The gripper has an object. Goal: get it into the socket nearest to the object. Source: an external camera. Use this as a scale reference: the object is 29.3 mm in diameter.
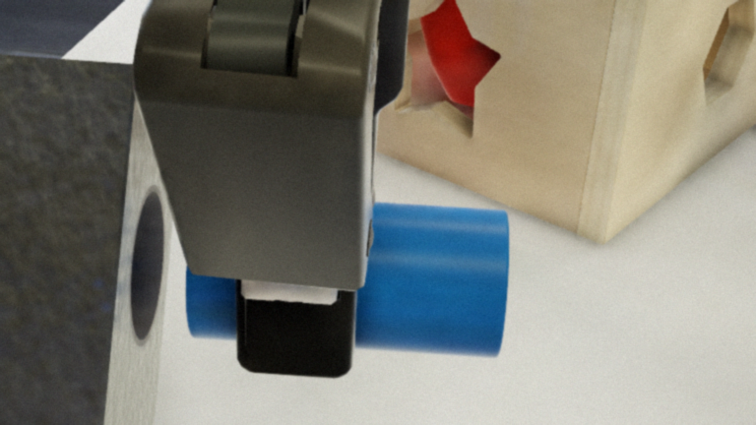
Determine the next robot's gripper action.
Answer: Shift the object 1.0 mm toward the bottom of the picture and 4.9 mm to the far side. Then slide it straight in.
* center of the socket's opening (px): [148, 265]
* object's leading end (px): [198, 264]
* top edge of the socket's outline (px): [154, 191]
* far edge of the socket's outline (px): [162, 266]
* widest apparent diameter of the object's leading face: 148 px
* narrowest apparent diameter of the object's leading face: 24 px
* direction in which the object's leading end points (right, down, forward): [-1.00, -0.06, 0.02]
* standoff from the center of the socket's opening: 11.0 mm
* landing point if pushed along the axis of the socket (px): [143, 260]
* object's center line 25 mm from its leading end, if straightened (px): [324, 274]
